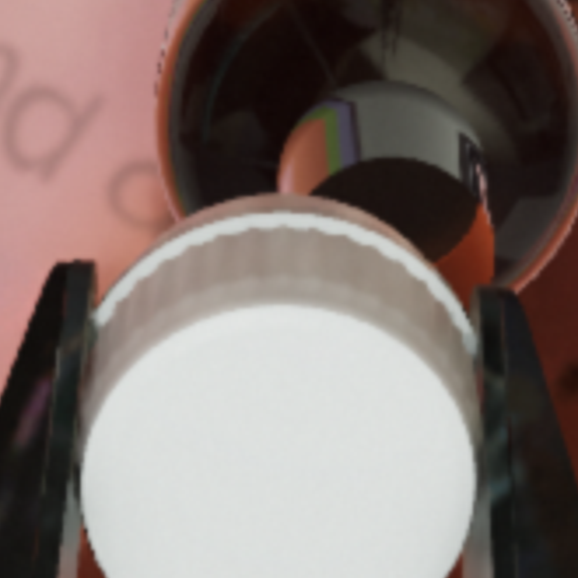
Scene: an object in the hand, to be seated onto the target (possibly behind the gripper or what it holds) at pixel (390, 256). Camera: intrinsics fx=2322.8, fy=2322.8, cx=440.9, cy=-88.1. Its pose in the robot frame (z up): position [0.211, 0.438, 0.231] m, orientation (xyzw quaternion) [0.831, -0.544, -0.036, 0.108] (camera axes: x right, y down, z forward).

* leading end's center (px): (280, 365)
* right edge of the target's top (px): (496, 251)
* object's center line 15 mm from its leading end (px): (279, 488)
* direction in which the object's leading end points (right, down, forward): [-0.06, -0.23, 0.97]
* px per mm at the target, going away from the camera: 13.8
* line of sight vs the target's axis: 21 degrees
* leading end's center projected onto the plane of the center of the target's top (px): (283, 213)
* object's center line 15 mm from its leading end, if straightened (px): (277, 485)
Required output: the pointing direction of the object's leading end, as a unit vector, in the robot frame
[0.01, 0.01, -1.00]
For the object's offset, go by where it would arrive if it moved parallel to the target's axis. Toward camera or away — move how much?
3.5 mm away from the camera.
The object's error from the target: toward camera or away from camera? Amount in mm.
Toward camera, 3.5 mm.
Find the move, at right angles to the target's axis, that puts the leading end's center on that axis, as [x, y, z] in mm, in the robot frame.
[-0.1, -7.9, 0.0]
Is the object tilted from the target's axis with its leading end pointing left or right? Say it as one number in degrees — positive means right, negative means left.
0
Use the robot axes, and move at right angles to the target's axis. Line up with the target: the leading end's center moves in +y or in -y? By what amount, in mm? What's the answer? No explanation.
-y, 7.9 mm
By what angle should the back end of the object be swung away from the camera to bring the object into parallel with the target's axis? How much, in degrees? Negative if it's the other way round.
-1
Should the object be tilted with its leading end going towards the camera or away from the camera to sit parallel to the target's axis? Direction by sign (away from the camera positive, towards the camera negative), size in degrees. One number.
1
